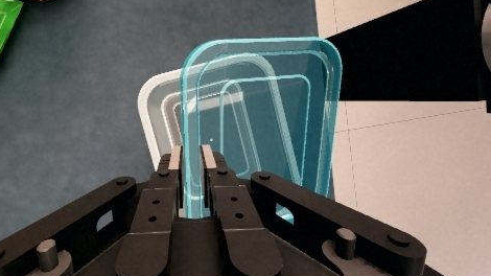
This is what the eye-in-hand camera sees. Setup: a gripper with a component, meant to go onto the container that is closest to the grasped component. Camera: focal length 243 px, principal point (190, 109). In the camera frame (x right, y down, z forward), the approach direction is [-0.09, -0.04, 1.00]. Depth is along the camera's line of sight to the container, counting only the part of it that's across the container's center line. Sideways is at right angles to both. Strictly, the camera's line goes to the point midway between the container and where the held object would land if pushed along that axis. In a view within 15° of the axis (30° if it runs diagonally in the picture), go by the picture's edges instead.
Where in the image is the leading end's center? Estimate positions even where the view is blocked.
(260, 142)

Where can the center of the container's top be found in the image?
(223, 149)

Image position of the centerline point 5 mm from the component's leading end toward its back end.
(264, 145)

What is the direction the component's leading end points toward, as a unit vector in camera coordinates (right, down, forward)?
[-0.27, -0.23, 0.93]

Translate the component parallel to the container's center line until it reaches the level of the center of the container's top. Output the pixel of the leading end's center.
(250, 137)

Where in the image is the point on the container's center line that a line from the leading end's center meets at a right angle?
(230, 155)

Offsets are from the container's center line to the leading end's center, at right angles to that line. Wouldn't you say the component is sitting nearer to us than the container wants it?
No

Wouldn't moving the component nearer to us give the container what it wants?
Yes

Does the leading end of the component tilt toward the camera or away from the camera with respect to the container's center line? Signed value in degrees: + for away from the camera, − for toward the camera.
-15

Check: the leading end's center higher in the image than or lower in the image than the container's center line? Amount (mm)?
higher, 19.6 mm

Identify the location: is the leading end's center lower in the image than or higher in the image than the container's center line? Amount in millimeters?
higher, 19.6 mm

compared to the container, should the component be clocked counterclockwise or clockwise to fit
counterclockwise

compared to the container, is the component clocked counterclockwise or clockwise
clockwise

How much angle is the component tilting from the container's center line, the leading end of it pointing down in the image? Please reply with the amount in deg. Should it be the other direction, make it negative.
-4

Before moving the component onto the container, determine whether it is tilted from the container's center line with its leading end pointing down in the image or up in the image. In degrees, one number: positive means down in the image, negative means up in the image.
-4
